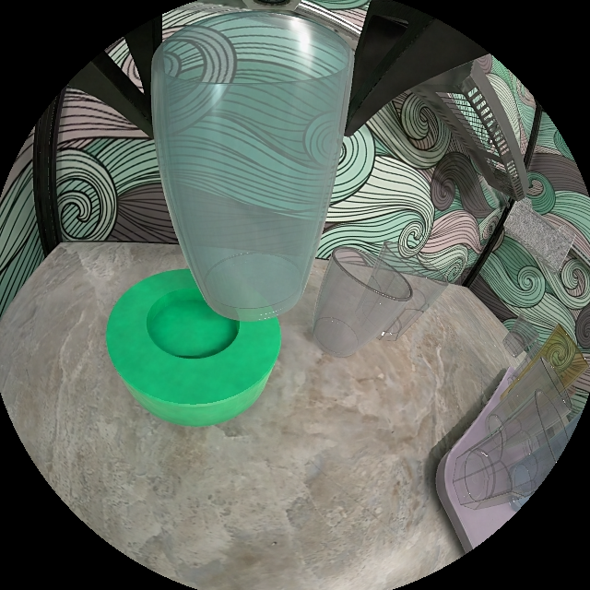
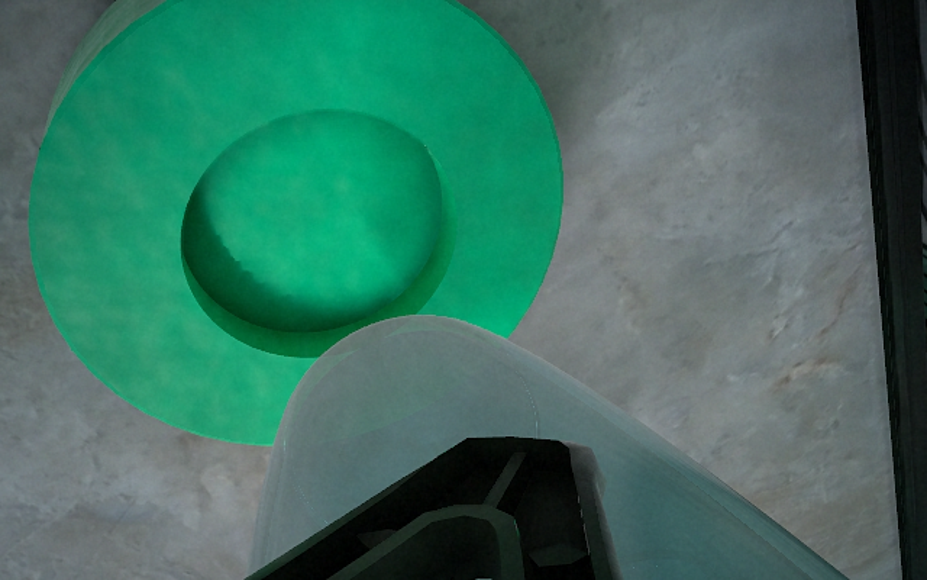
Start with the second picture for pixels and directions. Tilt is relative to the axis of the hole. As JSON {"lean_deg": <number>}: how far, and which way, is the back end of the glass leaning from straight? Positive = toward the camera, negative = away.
{"lean_deg": 14.5}
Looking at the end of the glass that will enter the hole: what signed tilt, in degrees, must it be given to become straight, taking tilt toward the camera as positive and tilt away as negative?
14.5°
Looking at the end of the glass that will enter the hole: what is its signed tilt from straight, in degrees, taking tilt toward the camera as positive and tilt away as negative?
-14.5°
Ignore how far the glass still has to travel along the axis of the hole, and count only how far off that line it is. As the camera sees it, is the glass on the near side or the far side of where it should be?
the far side
